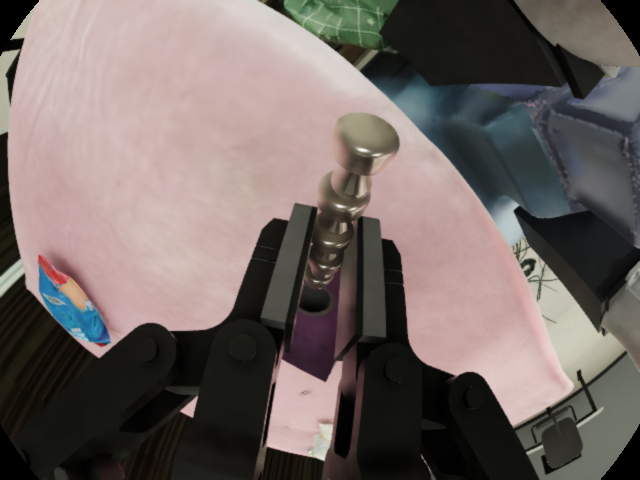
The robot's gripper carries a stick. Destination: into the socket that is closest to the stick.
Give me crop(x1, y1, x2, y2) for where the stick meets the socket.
crop(210, 140, 400, 330)
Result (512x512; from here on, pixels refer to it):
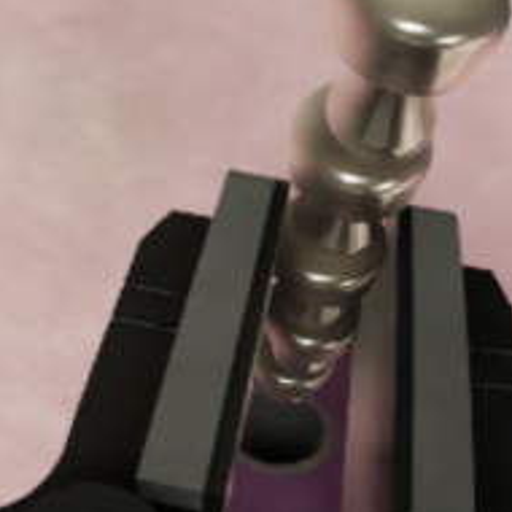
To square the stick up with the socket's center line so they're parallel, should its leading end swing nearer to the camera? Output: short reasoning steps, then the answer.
If it were straight, the stick would be seen about 49° from end-on
It's seen about 18° from end-on
Its tail end leans 49 - 18 = 31° nearer to the camera, so its leading end points further from the camera
=> yes
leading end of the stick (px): (285, 382)
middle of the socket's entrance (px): (275, 426)
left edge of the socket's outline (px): (226, 415)
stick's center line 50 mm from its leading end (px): (332, 231)
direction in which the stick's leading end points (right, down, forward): [-0.11, 0.44, 0.89]
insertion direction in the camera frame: [-0.17, 0.83, 0.52]
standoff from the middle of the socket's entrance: 10.3 mm
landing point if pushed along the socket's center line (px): (275, 425)
